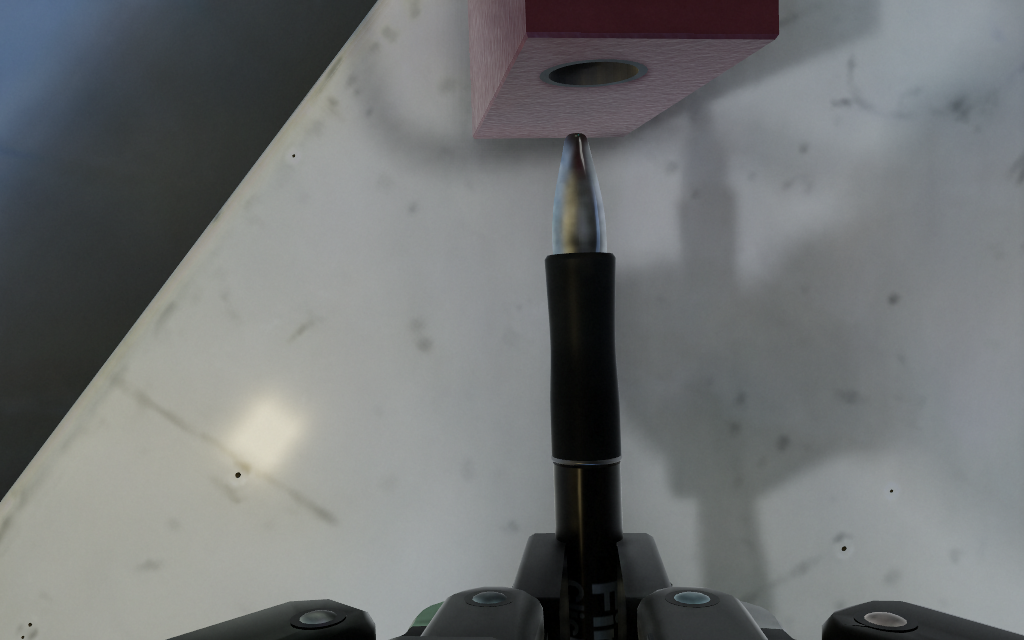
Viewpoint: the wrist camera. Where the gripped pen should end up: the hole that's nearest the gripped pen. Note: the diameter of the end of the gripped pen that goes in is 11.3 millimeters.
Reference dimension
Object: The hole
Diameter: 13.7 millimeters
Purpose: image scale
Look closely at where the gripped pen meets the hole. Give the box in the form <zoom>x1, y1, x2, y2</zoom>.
<zoom>340, 40, 740, 440</zoom>
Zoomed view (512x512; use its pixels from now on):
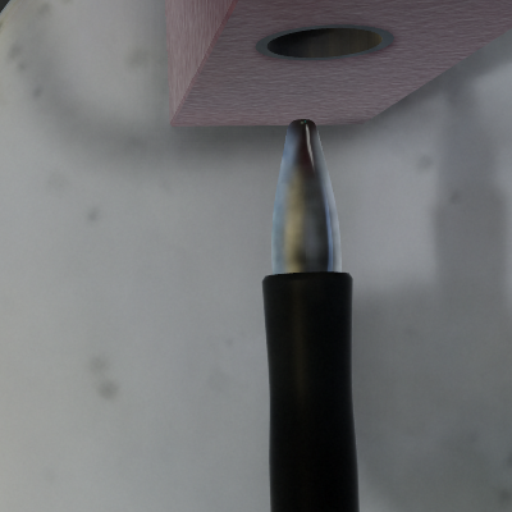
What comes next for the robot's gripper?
Tilt the gripped pen's rear end 3° farther from the camera, pivoting on its leading end. Shift the gripped pen 3.0 mm right and 4.0 mm closer to the camera. Then guide it straight in.
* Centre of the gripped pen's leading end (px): [301, 121]
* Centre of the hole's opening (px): [324, 43]
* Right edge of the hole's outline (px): [382, 40]
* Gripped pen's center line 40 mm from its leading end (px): [314, 443]
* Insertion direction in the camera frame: [-0.04, -1.00, -0.05]
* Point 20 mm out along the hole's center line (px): [329, 212]
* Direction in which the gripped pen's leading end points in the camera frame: [-0.04, -1.00, -0.01]
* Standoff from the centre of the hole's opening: 8.3 mm
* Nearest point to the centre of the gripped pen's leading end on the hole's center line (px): [326, 114]
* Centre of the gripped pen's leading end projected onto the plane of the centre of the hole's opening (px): [299, 53]
